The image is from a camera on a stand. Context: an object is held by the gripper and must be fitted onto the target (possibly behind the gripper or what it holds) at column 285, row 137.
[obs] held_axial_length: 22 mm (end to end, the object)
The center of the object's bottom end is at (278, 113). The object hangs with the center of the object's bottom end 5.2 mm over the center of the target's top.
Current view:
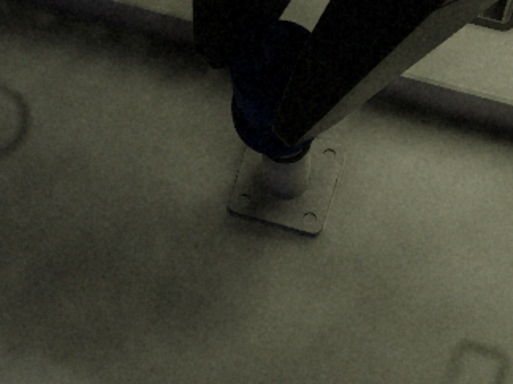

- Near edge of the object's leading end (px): (278, 157)
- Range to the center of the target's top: 14.8 cm
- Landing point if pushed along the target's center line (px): (278, 129)
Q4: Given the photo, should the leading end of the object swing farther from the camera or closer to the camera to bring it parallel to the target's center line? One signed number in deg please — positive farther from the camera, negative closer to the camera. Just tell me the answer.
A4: -1
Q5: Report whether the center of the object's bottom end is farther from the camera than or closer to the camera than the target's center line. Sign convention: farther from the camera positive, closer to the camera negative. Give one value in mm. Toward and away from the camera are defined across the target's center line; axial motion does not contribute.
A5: 1
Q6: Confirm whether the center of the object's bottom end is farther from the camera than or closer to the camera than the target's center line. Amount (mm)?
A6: Farther, 1 mm
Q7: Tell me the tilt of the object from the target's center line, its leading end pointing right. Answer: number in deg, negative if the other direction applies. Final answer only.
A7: 0
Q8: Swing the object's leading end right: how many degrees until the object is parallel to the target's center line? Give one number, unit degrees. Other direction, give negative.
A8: 0
